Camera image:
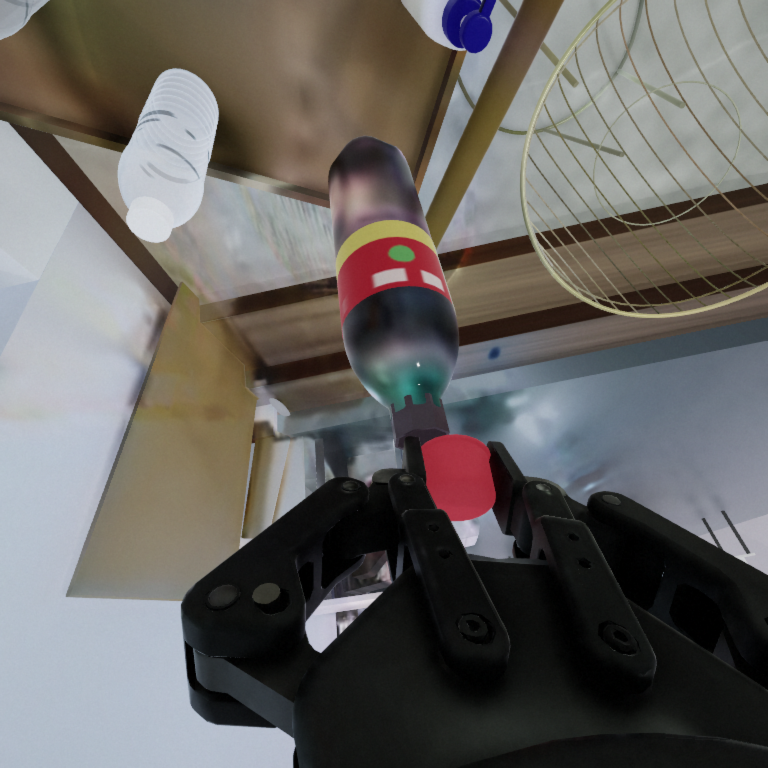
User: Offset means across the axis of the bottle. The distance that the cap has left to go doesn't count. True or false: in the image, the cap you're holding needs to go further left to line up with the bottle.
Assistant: True
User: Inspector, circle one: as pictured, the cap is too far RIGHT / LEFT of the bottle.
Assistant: Right
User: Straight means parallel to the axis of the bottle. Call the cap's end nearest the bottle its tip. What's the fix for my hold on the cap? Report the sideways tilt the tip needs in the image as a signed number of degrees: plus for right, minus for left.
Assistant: -6.6°
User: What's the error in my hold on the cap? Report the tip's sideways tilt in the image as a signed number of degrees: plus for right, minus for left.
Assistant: 6.6°
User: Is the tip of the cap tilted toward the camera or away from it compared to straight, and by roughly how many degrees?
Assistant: Away from the camera, 20.3°
